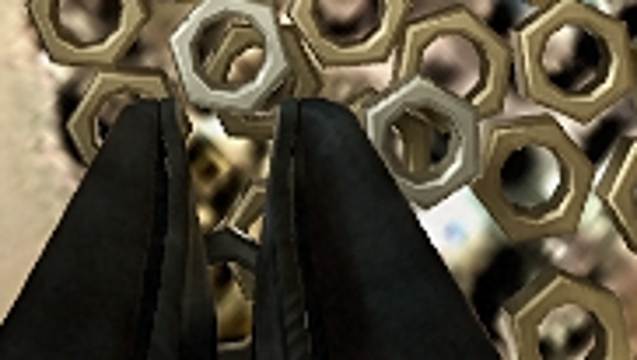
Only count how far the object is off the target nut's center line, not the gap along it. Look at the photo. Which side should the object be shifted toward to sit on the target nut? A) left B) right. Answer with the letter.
B
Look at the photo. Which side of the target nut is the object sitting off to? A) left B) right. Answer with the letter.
A
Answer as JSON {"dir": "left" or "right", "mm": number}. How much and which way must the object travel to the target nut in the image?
{"dir": "right", "mm": 4}
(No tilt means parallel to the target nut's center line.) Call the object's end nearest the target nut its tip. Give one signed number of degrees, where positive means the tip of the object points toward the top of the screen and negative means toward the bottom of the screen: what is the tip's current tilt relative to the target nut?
-8
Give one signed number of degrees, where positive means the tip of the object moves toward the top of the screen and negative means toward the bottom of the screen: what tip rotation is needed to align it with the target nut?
8
